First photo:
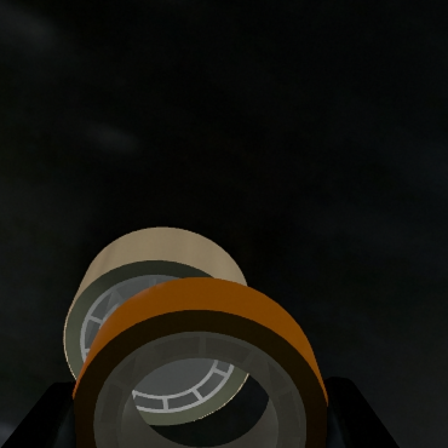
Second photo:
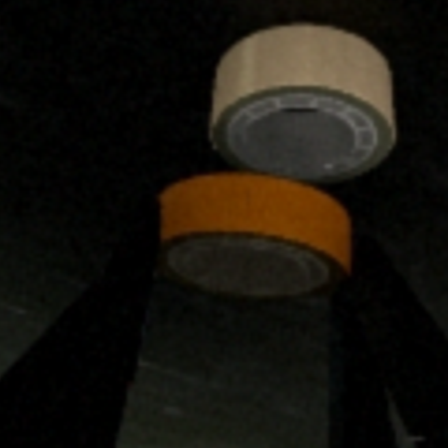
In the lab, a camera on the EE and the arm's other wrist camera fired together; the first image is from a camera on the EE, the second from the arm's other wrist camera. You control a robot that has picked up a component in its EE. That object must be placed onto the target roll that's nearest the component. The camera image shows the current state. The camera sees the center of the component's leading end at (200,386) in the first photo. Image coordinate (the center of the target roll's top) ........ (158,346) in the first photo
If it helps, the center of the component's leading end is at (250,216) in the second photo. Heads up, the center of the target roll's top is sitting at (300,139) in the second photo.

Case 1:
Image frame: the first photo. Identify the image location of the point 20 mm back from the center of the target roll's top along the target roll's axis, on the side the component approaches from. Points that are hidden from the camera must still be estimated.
(148,410)

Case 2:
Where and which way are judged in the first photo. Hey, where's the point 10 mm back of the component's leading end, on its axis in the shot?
(199,421)

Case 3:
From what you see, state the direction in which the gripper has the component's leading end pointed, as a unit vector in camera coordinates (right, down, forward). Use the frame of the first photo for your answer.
[0.03, -0.19, 0.98]

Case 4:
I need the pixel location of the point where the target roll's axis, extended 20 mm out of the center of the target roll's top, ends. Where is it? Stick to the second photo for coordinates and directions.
(298,215)

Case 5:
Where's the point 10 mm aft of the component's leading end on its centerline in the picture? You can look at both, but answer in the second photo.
(247,258)

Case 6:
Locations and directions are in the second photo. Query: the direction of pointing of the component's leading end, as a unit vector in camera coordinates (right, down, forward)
[0.14, -0.85, 0.51]

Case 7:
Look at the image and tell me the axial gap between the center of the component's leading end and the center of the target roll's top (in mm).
19.6 mm

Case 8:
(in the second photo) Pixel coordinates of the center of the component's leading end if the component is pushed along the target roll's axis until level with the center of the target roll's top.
(254,143)

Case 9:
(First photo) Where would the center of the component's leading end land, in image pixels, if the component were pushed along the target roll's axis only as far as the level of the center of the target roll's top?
(202,326)

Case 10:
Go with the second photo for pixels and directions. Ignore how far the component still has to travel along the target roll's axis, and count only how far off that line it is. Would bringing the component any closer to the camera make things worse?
No

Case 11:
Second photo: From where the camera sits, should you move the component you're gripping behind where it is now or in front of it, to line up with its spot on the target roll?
In front

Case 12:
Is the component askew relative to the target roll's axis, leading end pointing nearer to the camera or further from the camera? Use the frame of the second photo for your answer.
Nearer

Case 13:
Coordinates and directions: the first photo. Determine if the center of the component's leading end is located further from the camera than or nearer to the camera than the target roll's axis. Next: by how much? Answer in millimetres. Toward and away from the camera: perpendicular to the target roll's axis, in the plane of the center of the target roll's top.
Nearer, 5.9 mm

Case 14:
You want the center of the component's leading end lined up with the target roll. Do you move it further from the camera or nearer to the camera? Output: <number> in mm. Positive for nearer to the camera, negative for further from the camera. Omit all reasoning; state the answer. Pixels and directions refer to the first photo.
-5.9
